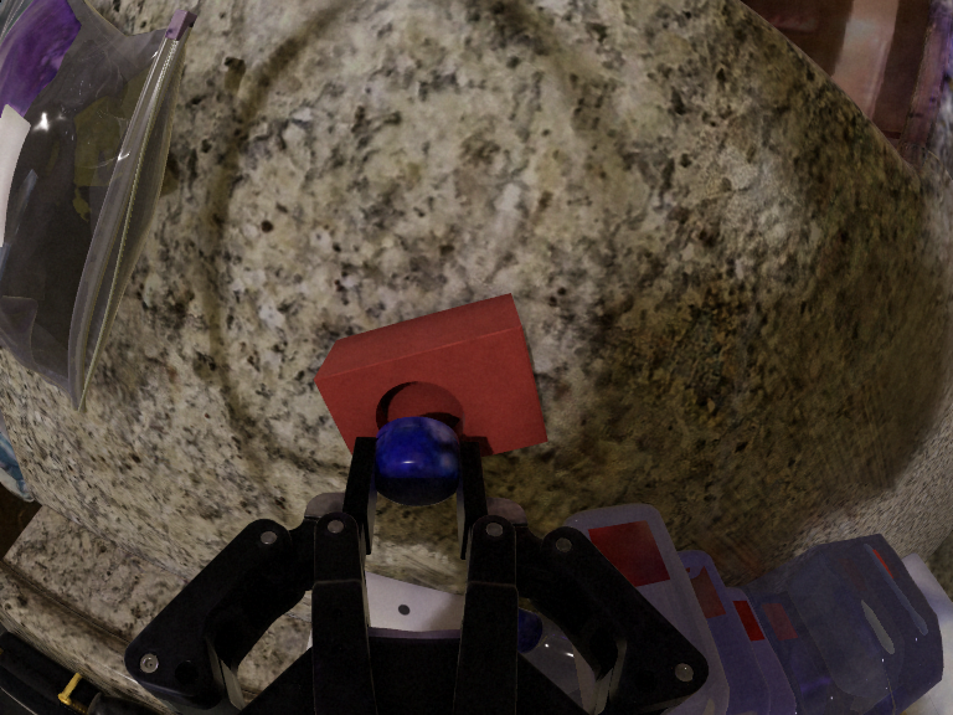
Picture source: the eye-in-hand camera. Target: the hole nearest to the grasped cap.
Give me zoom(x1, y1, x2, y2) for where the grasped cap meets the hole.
zoom(320, 330, 520, 530)
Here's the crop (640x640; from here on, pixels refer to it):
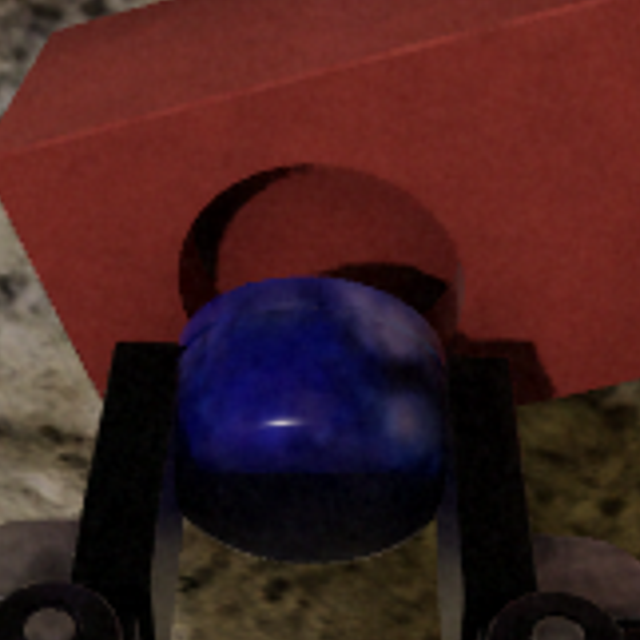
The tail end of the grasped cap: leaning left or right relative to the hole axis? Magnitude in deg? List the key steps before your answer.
Leading end at (310, 365)
10 mm back along its center line: (308, 436)
If it were straight, that would be at (303, 421)
The difference has a component of 6.7 px right
At about 9.21 px/mm, that's 6.7 / 9.21 = 0.7 mm
Its tail end leans asin(0.7 / 10) = 4° that way, so its leading end points left
Final answer: right, 4°
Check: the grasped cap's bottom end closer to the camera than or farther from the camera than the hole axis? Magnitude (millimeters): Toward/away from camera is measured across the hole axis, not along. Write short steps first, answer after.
Leading end at (310, 365), hole at (320, 288)
Gap along the axis ≈ 10.1 mm
Pushed straight in, it lands at (317, 313)
Its miss has a component of 24.5 px farther from the camera
Scale that way ≈ 6.78 px/mm
Offset = 24.5 / 6.78 = 3.6 mm
Final answer: farther, 3.6 mm
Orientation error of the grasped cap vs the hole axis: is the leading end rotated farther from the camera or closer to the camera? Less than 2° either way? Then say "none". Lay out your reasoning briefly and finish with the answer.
Leading end at (310, 365)
10 mm back along its center line: (308, 436)
If it were straight, that would be at (303, 421)
The difference has a component of 15.7 px farther from the camera
At about 6.87 px/mm, that's 15.7 / 6.87 = 2.3 mm
Its tail end leans asin(2.3 / 10) = 13° that way, so its leading end points closer to the camera
Final answer: closer
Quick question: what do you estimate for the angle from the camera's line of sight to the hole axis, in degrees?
35°
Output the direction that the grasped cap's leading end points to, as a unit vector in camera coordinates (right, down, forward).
[-0.06, -0.65, 0.76]
